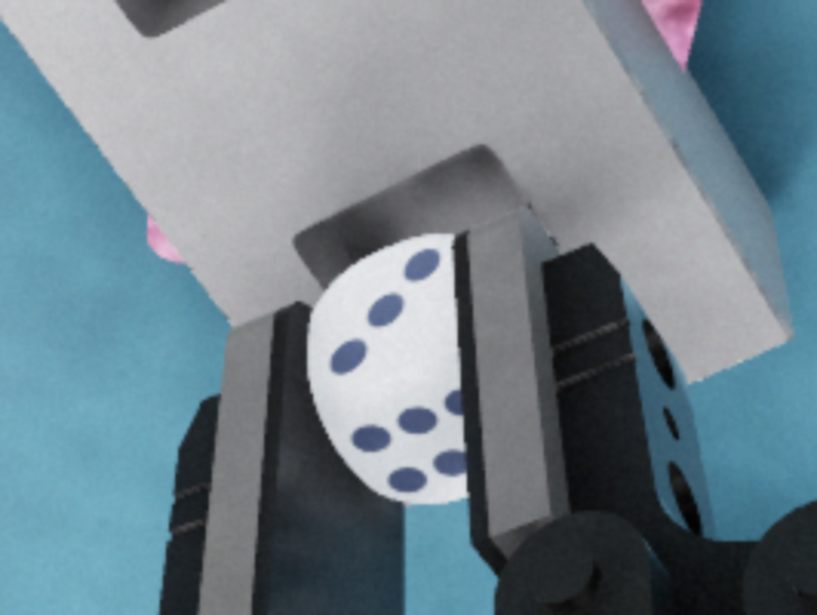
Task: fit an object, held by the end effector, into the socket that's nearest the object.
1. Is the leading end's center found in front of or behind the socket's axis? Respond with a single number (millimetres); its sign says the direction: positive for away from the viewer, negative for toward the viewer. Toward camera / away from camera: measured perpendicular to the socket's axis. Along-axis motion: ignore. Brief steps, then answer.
Leading end at [428, 300], socket at [445, 276]
Gap along the axis ≈ 8.7 mm
Pushed straight in, it lands at [433, 252]
Its miss has a component of 22.6 px toward the viewer
Scale that way ≈ 8.44 px/mm
Offset = 22.6 / 8.44 = 2.7 mm
=> -2.7
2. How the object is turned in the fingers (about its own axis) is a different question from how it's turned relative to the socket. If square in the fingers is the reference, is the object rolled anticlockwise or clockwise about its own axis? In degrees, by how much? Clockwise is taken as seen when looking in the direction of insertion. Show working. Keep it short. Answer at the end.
Across its leading end, its midline runs from [349, 334] to [509, 265]
Square in the fingers, that would run from [348, 333] to [509, 266]
So it's rolled about 1° anticlockwise
=> Anticlockwise, 1°
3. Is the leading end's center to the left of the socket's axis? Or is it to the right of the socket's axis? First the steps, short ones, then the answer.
Leading end at [428, 300], socket at [445, 276]
Gap along the axis ≈ 8.7 mm
Pushed straight in, it lands at [433, 252]
Its miss has a component of 14.1 px to the left
Scale that way ≈ 9.96 px/mm
Offset = 14.1 / 9.96 = 1.4 mm
=> Left
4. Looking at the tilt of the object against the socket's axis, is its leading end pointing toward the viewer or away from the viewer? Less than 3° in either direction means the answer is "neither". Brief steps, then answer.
Leading end at [428, 300]
10 mm back along its center line: [433, 376]
If it were straight, that would be at [421, 361]
The difference has a component of 15.8 px away from the viewer
At about 8.96 px/mm, that's 15.8 / 8.96 = 1.8 mm
Its rear end leans asin(1.8 / 10) = 10° that way, so its leading end points toward the viewer
=> Toward
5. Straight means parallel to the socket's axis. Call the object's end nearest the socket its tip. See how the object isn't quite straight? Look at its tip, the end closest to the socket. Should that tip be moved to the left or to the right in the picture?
Right
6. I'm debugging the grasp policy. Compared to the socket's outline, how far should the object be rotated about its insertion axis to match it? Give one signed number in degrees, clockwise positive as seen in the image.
-2°
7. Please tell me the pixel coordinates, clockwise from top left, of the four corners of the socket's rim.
[285, 238], [487, 137], [603, 314], [405, 404]
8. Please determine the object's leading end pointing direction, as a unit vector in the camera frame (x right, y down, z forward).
[-0.04, -0.62, 0.79]
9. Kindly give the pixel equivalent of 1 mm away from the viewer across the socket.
8.4
